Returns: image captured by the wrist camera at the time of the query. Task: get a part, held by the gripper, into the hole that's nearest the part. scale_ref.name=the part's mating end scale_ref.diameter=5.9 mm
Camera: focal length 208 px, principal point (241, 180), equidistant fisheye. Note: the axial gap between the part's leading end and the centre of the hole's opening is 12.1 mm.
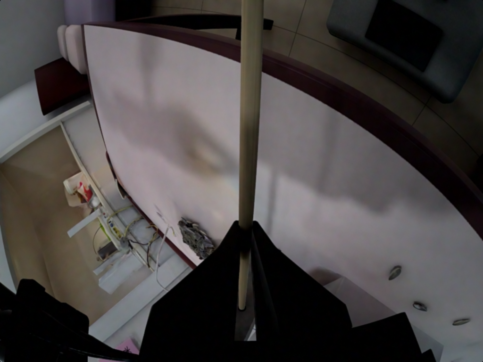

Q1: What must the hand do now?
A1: Tilt the part's rear end 5° left and 4° towards the camera, pivoting on its leading end. Shift the part 3 mm away from the camera. Then push it straight in.
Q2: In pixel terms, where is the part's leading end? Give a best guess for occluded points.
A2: (241, 307)
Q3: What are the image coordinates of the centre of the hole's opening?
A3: (242, 307)
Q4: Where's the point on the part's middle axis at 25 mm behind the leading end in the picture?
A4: (242, 296)
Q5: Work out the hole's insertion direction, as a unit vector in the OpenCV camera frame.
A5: [0.06, 0.78, 0.62]
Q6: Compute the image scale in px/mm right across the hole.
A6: 1.0
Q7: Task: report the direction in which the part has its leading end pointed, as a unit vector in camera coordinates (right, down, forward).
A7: [-0.02, 0.84, 0.55]
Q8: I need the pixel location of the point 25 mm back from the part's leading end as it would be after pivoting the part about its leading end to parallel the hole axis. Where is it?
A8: (240, 299)
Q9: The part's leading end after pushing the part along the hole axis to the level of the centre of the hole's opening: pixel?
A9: (242, 310)
